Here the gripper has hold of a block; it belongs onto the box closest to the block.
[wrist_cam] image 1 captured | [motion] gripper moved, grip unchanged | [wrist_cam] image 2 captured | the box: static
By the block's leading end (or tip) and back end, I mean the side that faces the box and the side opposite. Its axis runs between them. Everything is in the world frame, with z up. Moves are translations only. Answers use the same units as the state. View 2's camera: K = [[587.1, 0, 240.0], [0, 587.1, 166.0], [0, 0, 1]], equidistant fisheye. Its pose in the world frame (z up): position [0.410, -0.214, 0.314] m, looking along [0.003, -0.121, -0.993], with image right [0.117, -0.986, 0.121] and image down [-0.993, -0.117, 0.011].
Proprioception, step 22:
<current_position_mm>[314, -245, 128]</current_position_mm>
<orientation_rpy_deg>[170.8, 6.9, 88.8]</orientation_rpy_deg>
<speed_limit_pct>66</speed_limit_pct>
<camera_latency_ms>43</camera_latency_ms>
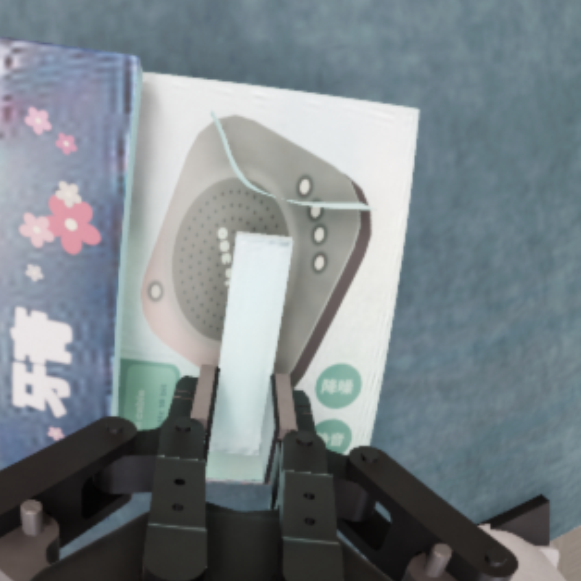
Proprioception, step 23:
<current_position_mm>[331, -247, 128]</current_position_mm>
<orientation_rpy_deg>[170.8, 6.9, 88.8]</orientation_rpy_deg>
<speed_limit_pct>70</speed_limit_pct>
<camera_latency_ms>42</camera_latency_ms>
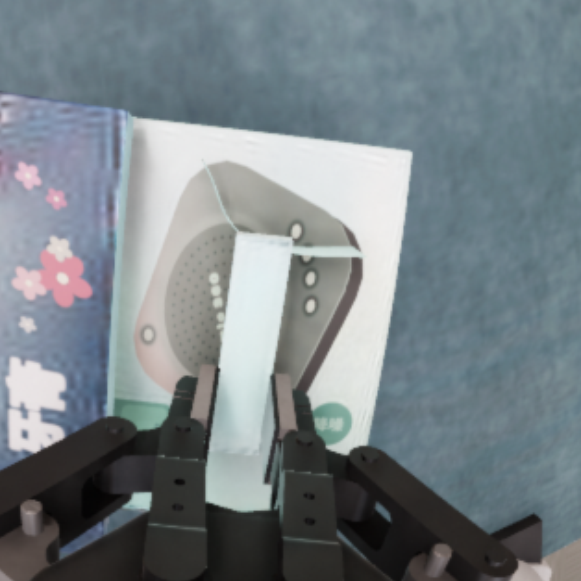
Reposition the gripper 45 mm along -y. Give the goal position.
[331, -292, 128]
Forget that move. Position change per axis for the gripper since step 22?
[17, -2, 0]
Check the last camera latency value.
42 ms
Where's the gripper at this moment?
[331, -247, 128]
